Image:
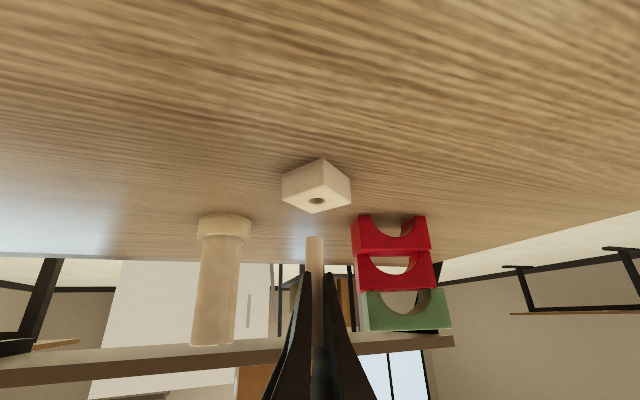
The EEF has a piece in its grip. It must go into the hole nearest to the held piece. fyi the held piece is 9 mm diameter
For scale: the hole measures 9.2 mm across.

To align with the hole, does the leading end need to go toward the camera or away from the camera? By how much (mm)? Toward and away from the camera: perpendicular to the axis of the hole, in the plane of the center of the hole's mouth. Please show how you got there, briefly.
Leading end at [314, 238], hole at [316, 201]
Gap along the axis ≈ 22.7 mm
Pushed straight in, it lands at [313, 197]
Its miss has a component of 4.2 px toward the camera
Scale that way ≈ 0.71 px/mm
Offset = 4.2 / 0.71 = 5.9 mm
Answer: away, 5.9 mm
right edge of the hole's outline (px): [325, 201]
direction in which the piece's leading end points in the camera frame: [0.00, -0.92, 0.39]
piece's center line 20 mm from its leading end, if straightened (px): [315, 278]
